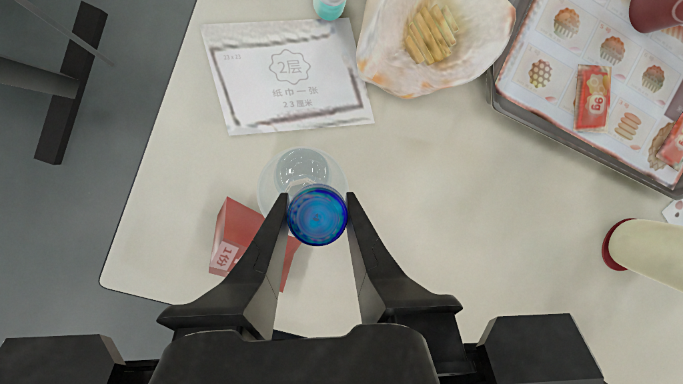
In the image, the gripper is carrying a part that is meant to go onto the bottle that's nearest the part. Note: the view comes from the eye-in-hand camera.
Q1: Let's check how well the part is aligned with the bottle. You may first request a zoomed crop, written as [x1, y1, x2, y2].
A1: [270, 160, 380, 270]
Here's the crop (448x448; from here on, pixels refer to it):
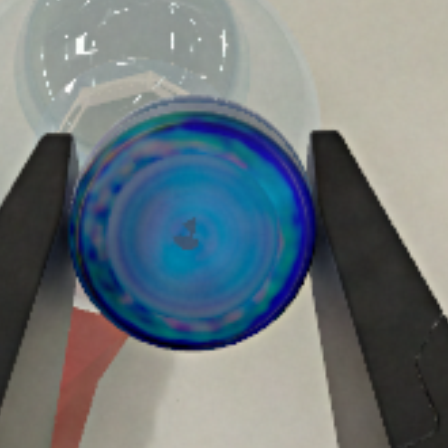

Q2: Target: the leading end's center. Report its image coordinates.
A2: (194, 208)

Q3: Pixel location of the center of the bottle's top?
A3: (140, 175)

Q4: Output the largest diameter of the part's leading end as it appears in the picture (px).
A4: 232

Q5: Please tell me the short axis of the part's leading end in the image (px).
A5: 223

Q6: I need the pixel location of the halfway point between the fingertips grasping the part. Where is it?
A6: (178, 153)

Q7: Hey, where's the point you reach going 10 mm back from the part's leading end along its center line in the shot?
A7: (193, 226)

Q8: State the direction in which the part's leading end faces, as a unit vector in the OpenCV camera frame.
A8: [-0.08, -0.17, 0.98]

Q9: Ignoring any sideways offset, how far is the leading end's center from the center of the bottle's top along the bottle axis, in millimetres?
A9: Unclear when looking along the axis: roughly 1 to 18 mm. A side view would settle it.

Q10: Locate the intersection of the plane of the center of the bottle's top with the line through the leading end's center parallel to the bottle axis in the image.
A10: (191, 198)

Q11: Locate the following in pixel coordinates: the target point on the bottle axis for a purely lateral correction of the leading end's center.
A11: (140, 184)

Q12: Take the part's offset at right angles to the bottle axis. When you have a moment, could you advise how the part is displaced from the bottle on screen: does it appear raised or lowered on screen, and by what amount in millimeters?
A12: Lowered, 4 mm

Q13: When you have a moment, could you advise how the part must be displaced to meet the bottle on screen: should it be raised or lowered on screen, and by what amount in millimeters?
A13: Raised, 4 mm

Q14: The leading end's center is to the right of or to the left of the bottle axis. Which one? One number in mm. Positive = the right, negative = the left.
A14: 7
